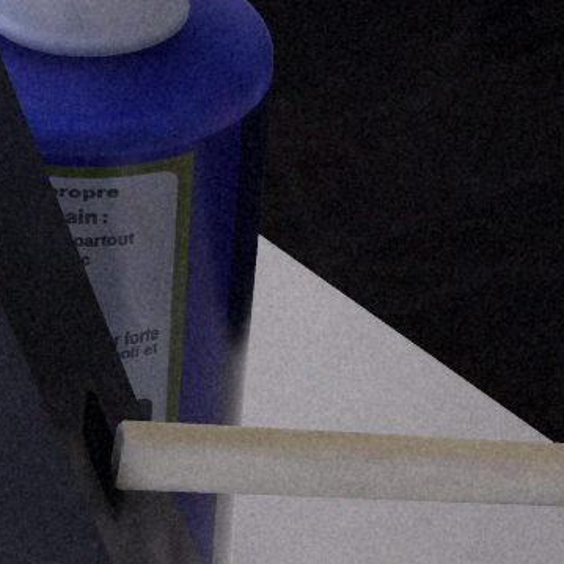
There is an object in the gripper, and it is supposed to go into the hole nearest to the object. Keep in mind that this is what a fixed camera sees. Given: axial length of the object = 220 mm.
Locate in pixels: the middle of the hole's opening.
[102, 447]

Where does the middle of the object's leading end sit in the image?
[116, 454]

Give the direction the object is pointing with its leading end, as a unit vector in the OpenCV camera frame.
[-0.99, -0.07, -0.14]

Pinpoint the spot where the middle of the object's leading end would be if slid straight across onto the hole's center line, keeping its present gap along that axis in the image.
[122, 443]

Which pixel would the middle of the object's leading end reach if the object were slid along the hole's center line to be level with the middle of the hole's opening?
[95, 458]

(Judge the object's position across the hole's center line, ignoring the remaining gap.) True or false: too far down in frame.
True

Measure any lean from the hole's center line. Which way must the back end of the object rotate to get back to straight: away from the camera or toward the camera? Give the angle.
Toward the camera, 25.6°

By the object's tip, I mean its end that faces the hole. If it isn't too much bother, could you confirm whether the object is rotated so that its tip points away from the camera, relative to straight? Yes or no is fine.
No

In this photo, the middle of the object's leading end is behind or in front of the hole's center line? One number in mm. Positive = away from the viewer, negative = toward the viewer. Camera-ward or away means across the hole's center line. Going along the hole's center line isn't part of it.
-2.7

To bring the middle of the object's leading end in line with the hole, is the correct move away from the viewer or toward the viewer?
away

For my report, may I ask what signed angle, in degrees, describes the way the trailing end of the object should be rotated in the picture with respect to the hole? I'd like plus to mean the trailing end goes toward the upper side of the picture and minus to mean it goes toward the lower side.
+13.4°

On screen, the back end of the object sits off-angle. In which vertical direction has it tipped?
Down

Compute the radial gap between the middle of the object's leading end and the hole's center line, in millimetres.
2.8 mm
